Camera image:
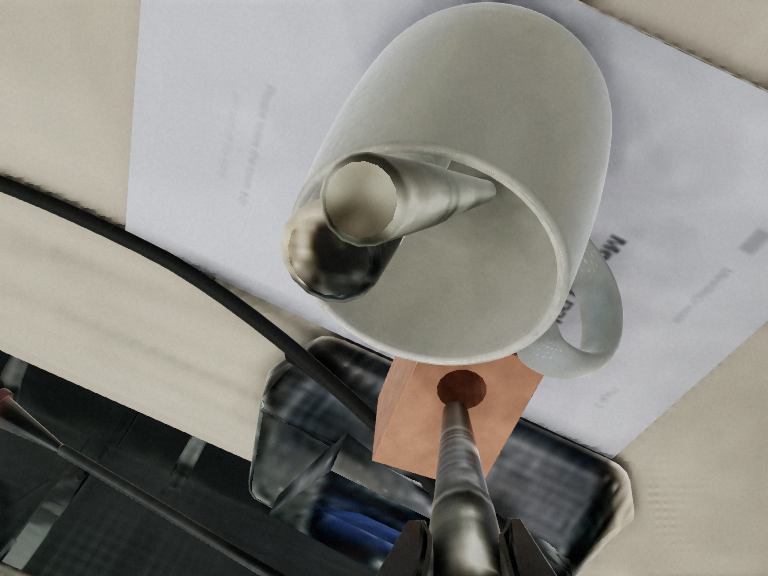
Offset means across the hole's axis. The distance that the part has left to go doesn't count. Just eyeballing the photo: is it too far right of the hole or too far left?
It's too far left.
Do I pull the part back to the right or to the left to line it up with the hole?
right
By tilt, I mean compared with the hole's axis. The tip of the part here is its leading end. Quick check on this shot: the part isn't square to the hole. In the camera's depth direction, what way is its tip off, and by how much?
Away from the camera, 17°
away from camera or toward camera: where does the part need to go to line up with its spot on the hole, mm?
toward camera, 7 mm
